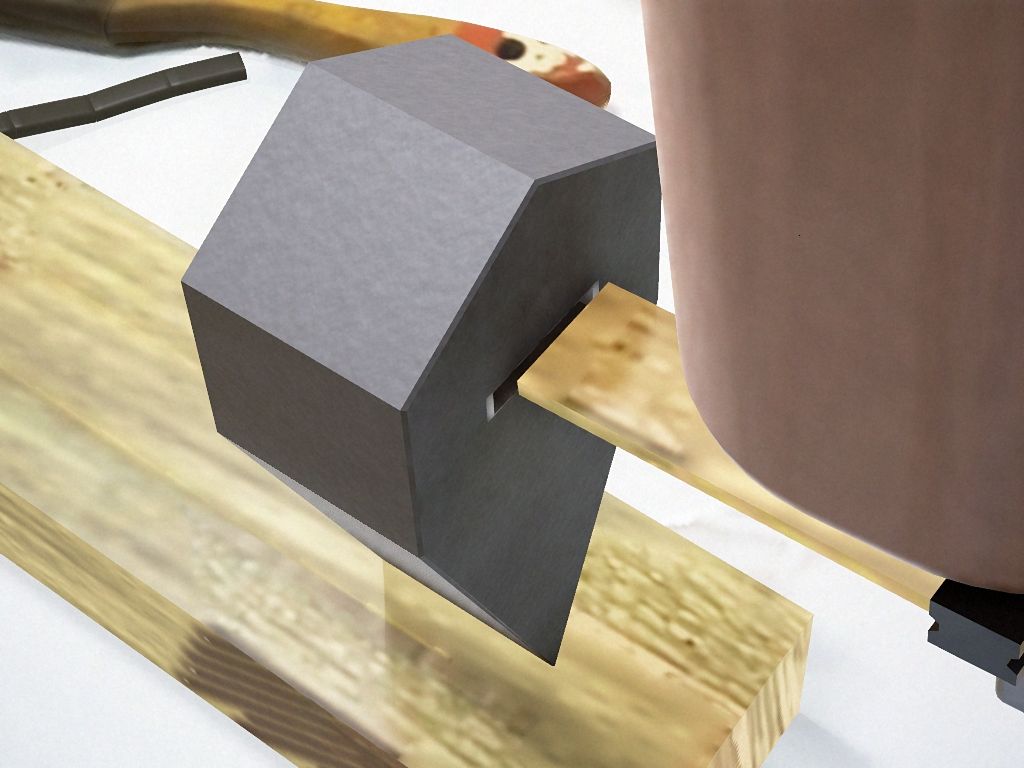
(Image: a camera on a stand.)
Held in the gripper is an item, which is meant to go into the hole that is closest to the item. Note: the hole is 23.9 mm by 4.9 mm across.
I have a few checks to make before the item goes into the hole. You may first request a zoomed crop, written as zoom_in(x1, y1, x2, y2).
zoom_in(430, 220, 750, 540)
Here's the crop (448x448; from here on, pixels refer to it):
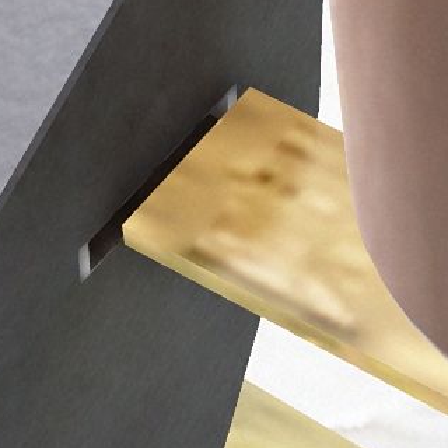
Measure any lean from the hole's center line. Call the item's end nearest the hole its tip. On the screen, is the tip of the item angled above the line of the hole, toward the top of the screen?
No
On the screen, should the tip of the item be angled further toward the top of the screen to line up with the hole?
Yes
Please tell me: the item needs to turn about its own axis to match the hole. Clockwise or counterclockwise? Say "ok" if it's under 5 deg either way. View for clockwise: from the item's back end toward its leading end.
ok
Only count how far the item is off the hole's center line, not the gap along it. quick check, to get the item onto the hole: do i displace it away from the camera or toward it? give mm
away from the camera, 1 mm
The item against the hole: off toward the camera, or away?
toward the camera
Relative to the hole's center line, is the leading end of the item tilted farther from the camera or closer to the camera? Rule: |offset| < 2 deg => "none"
farther
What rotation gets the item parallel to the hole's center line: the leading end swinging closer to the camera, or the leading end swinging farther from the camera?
closer
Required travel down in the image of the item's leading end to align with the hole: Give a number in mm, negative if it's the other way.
3
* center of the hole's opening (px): [159, 181]
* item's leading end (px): [188, 164]
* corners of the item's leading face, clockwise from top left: [250, 86], [251, 105], [124, 244], [122, 225]
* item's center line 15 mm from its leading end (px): [310, 226]
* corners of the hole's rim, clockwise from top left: [227, 93], [227, 123], [90, 272], [88, 242]
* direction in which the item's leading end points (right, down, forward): [-0.79, -0.42, 0.44]
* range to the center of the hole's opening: 29.9 cm
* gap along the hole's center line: 2 mm
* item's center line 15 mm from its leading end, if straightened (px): [310, 231]
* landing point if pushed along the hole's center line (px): [170, 154]
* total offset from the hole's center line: 3 mm
